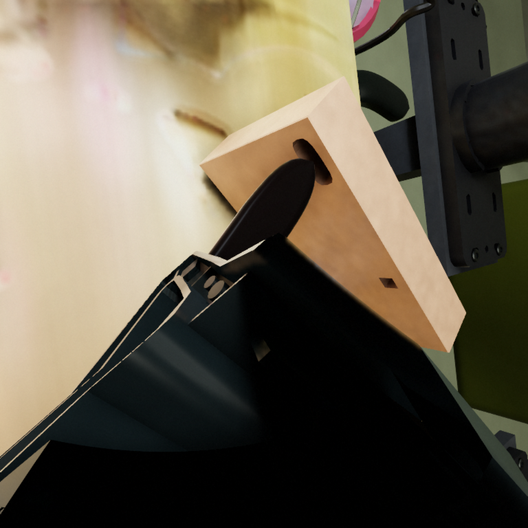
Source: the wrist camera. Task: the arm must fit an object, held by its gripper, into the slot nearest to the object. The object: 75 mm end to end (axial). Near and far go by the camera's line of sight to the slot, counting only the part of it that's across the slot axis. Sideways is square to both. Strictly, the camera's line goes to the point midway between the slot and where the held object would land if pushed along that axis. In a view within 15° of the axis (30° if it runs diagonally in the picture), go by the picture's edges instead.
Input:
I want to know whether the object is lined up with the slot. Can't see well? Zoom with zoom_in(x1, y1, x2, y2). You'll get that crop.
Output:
zoom_in(190, 70, 400, 280)
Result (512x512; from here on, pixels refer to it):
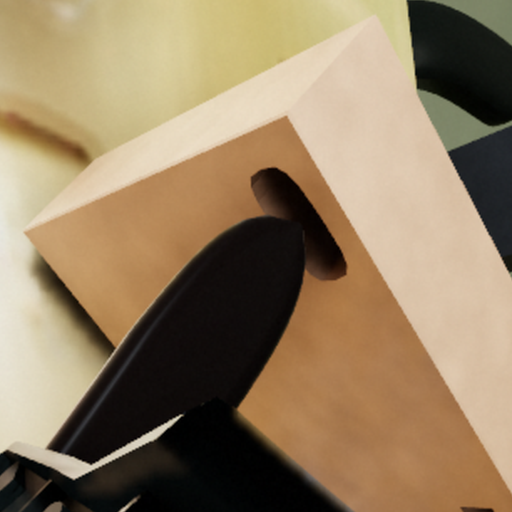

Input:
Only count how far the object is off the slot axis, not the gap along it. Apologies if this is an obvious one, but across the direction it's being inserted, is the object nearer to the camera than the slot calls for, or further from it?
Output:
nearer

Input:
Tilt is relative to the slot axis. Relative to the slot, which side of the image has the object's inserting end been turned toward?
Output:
Left

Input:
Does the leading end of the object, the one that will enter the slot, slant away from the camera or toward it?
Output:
toward

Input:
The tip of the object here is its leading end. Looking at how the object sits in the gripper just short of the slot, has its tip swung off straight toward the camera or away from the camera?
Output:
Its tip has swung 2.6° toward the camera.

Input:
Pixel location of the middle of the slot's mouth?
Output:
x=299, y=226

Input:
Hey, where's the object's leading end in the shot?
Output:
x=287, y=230

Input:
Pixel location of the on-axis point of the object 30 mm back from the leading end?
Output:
x=153, y=406

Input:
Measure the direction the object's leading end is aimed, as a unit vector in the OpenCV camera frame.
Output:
[0.55, -0.75, 0.37]

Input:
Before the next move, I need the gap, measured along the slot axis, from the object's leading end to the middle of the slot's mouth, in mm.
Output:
6.5 mm

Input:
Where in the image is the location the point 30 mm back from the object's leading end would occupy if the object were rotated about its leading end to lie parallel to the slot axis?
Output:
x=150, y=397
